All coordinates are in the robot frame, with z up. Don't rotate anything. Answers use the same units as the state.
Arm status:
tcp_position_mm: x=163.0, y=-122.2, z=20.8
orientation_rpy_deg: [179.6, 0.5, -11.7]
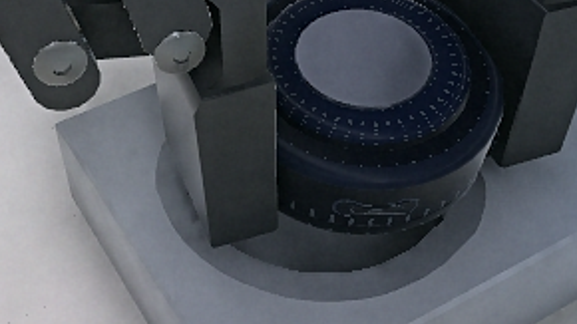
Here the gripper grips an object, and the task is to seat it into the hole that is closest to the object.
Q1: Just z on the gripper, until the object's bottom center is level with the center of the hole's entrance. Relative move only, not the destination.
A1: x=0.0, y=0.0, z=-4.9
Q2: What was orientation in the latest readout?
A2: [179.6, 0.5, -11.7]
